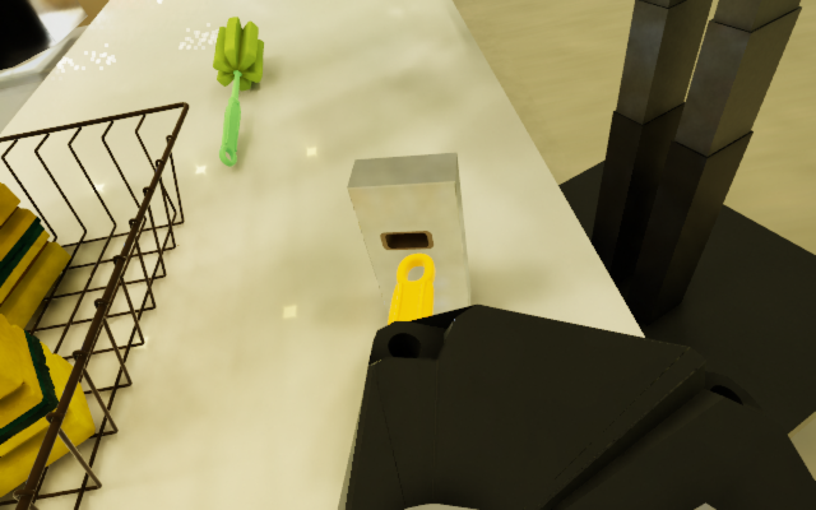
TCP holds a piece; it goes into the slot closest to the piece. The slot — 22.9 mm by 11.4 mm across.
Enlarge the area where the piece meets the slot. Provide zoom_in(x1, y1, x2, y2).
zoom_in(350, 150, 510, 310)
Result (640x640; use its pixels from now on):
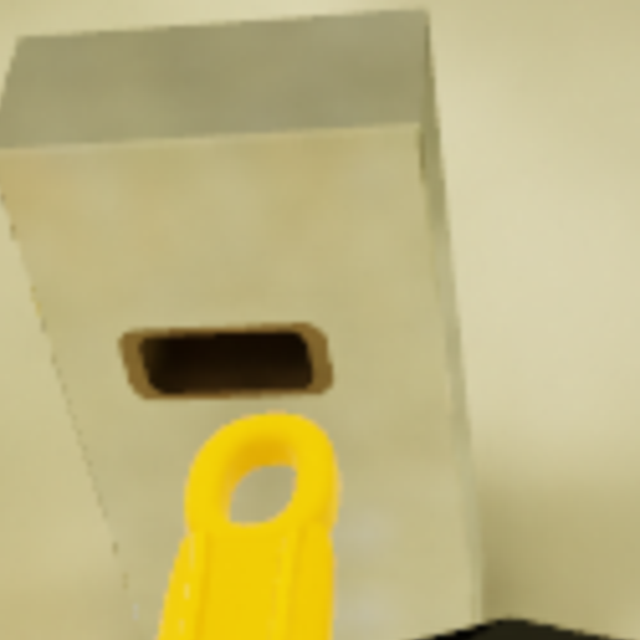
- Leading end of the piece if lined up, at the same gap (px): (208, 490)
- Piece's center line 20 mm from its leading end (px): (256, 543)
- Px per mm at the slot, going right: 7.4
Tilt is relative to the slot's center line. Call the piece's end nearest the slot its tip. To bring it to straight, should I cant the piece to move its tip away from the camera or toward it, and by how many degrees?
Tip toward the camera, 7°
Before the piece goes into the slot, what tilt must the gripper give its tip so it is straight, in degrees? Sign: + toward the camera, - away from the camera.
+7°
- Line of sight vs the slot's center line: 47°
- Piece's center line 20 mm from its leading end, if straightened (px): (255, 556)
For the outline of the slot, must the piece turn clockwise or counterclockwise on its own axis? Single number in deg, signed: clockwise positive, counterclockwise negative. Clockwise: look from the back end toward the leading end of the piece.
4
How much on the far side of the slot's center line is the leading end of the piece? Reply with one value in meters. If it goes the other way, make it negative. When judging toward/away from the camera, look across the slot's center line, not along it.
-0.0134
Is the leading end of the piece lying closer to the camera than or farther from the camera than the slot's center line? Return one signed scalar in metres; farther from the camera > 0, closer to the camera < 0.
-0.0134
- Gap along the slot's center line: 0.0224 m
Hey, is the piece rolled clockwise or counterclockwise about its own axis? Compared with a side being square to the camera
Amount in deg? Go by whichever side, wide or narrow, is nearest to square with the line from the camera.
17° counterclockwise
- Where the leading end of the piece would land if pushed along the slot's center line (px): (286, 298)
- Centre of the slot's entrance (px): (226, 363)
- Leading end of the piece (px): (270, 427)
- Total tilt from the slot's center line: 7°
